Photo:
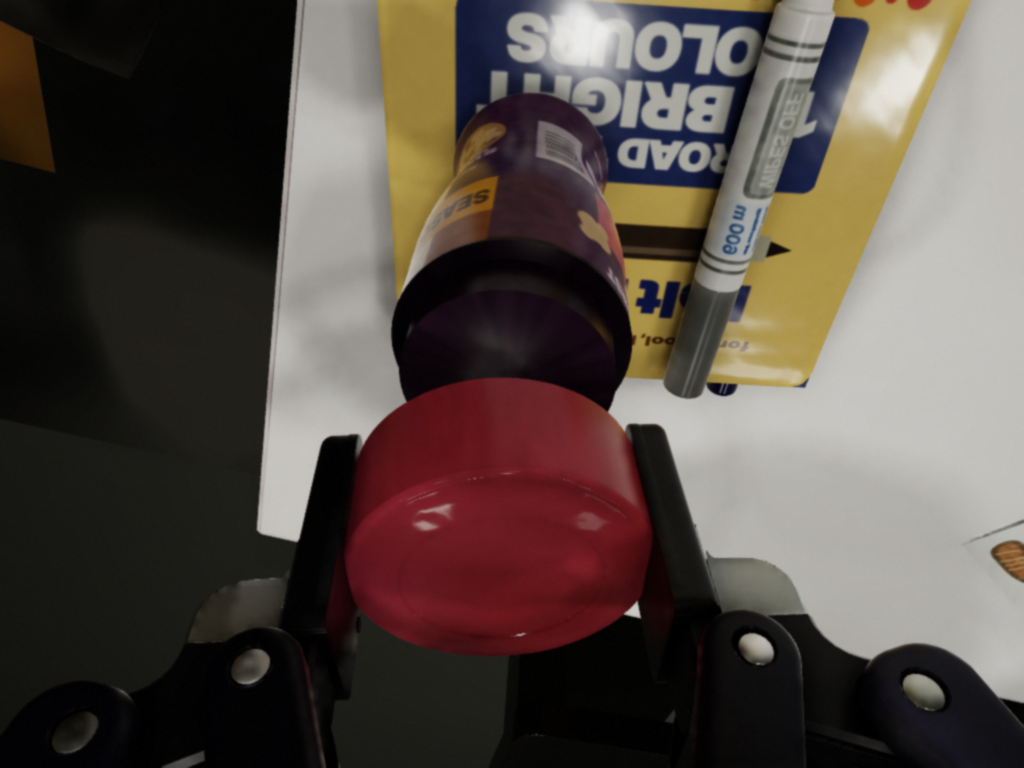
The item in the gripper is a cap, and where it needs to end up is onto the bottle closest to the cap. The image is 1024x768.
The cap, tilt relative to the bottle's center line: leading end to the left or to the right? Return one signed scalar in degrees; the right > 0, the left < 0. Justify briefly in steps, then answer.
Leading end at (496, 482)
20 mm back along its center line: (501, 578)
If it were straight, that would be at (486, 577)
The difference has a component of 15.5 px to the right
At about 6.39 px/mm, that's 15.5 / 6.39 = 2.4 mm
Its rear end leans asin(2.4 / 20) = 7° that way, so its leading end points to the left
Answer: -7

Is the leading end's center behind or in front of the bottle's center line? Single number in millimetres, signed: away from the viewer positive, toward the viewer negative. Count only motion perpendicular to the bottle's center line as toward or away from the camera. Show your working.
Leading end at (496, 482), bottle at (506, 383)
Gap along the axis ≈ 19.4 mm
Pushed straight on, it lands at (504, 411)
Its miss has a component of 28.0 px away from the viewer
Scale that way ≈ 3.87 px/mm
Offset = 28.0 / 3.87 = 7.2 mm
Answer: 7.2
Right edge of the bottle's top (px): (615, 395)
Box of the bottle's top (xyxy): [399, 289, 616, 459]
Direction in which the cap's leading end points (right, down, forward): [-0.06, -0.65, 0.76]
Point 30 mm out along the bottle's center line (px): (493, 500)
